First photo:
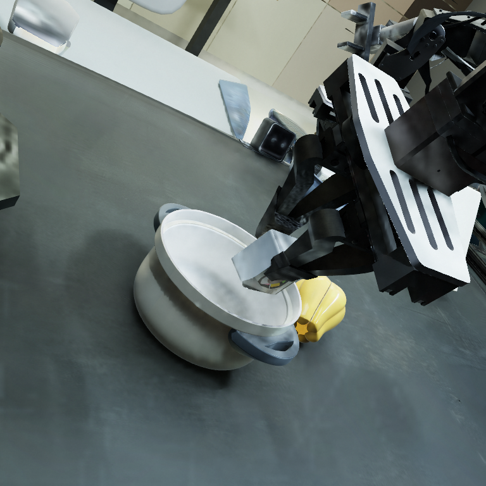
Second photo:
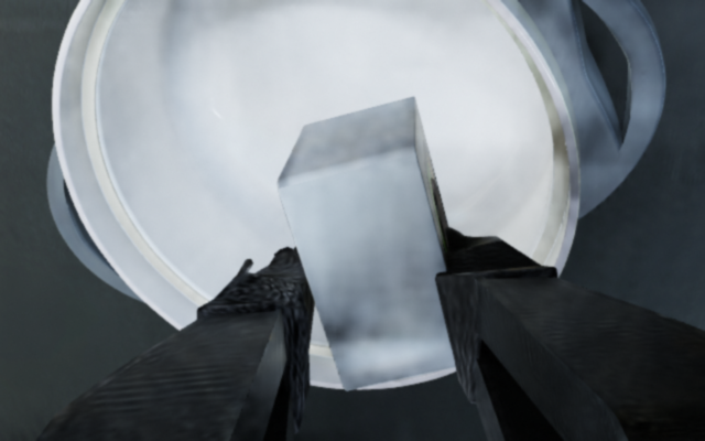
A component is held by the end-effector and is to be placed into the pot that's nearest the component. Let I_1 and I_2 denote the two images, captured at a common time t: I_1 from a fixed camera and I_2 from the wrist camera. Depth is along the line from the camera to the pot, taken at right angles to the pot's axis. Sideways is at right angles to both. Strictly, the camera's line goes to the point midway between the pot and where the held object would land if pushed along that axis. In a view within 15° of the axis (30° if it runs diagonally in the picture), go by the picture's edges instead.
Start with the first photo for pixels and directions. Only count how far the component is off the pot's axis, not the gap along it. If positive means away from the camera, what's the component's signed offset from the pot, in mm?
-14.2 mm

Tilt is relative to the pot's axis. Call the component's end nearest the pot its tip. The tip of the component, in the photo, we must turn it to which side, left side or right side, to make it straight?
right

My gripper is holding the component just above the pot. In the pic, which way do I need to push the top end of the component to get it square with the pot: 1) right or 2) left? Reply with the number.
2

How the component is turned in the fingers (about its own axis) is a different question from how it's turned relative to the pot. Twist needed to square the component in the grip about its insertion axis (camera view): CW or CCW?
CW

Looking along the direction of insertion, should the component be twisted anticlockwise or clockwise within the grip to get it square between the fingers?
clockwise

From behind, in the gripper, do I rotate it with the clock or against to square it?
with

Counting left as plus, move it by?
15.6 mm
